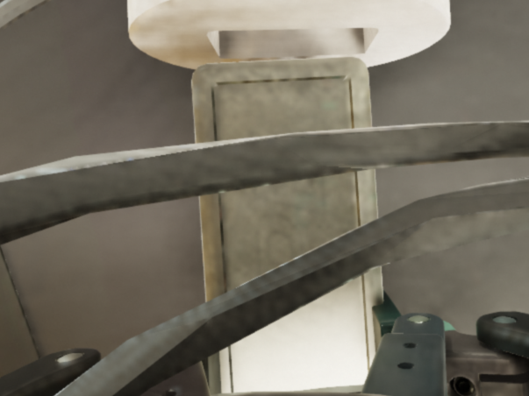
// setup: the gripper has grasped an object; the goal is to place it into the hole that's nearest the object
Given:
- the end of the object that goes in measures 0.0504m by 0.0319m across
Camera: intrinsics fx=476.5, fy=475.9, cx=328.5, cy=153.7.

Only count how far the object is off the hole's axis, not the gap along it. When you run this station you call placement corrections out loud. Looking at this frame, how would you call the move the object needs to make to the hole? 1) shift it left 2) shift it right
2
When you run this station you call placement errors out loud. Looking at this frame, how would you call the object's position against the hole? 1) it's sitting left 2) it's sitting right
1
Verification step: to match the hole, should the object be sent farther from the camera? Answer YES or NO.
YES
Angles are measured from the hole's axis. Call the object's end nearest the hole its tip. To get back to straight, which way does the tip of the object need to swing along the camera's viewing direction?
Away from the camera
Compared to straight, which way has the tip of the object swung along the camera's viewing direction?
Toward the camera
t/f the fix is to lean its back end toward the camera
true
